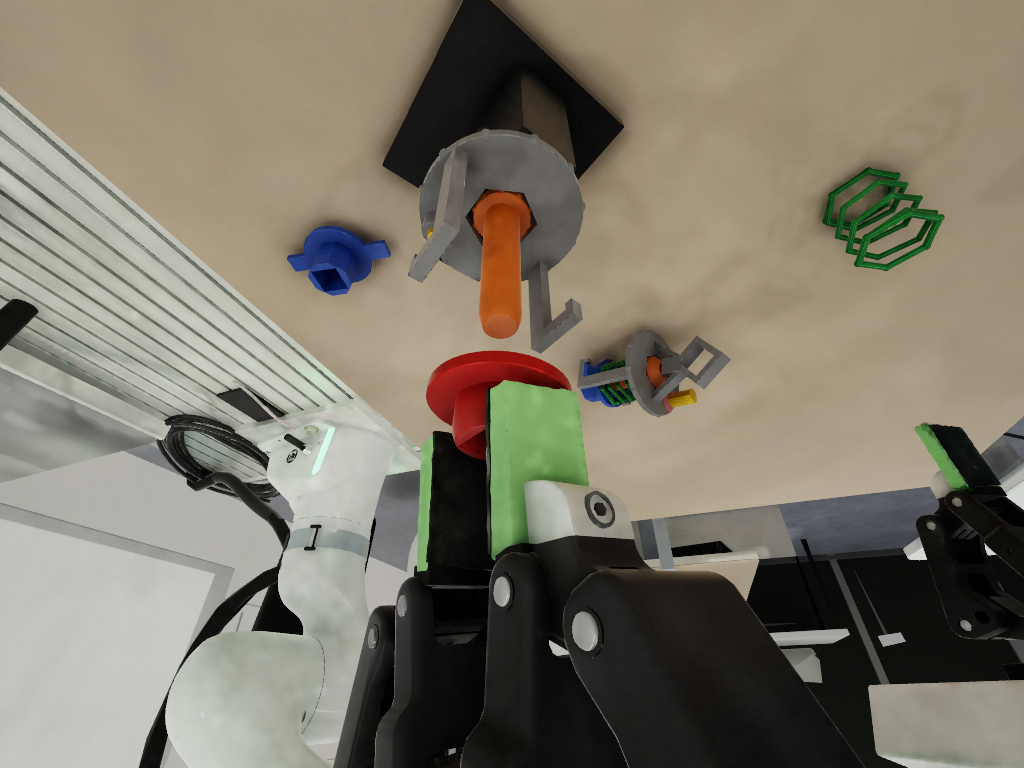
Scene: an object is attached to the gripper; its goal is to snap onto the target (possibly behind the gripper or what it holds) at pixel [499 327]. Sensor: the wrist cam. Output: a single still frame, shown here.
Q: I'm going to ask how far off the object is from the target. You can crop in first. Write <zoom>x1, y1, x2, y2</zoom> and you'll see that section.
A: <zoom>400, 250, 610, 460</zoom>
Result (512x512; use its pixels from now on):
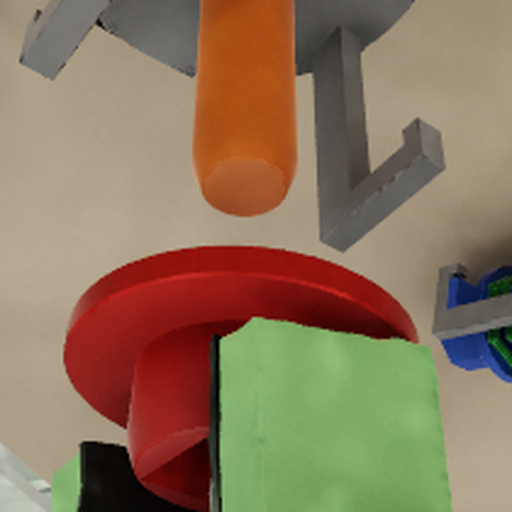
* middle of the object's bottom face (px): (243, 349)
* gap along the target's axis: 25.1 mm

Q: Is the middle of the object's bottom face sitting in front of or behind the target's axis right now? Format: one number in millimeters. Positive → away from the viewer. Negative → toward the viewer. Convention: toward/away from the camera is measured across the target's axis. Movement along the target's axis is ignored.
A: 0.2

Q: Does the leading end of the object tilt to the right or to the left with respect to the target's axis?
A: right

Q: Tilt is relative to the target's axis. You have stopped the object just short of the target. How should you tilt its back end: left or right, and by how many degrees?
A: Right, 2°
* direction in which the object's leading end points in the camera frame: [0.04, -0.83, 0.55]
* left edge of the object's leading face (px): (69, 340)

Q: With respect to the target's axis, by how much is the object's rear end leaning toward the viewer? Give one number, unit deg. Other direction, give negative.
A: -3

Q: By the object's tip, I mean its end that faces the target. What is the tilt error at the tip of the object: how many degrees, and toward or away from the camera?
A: 3° toward the camera
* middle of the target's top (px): (243, 188)
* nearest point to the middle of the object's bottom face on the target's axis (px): (241, 348)
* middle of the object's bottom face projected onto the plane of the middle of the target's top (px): (246, 189)
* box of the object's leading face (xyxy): [69, 242, 419, 430]
